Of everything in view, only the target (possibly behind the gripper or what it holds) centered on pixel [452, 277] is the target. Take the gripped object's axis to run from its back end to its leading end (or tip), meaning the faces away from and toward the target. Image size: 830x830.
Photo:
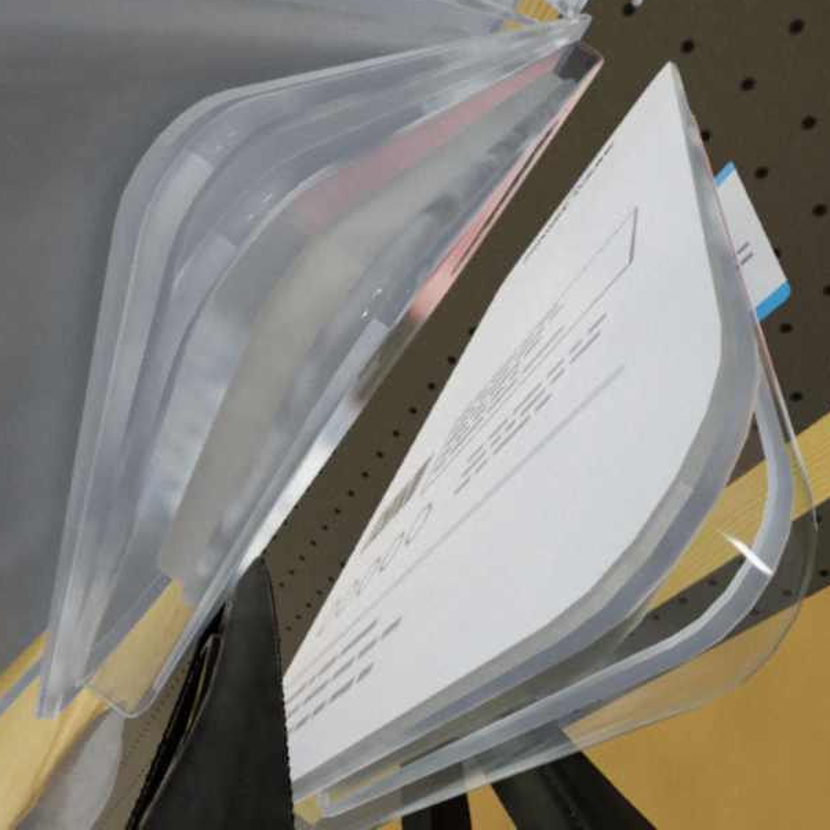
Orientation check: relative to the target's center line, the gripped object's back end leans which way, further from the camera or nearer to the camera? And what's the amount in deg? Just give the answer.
Nearer, 1°
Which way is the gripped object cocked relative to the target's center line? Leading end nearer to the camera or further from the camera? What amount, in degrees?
Further, 1°
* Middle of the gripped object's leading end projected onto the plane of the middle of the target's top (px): [466, 259]
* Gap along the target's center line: 16.8 mm
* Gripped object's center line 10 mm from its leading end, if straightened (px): [557, 321]
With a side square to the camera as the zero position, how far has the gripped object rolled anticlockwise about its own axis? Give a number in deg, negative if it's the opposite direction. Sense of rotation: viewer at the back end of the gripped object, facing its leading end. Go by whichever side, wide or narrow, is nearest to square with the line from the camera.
28
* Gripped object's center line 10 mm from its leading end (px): [557, 321]
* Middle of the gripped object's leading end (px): [523, 298]
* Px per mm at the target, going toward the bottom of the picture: 4.3
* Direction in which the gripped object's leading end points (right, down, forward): [-0.82, -0.57, 0.07]
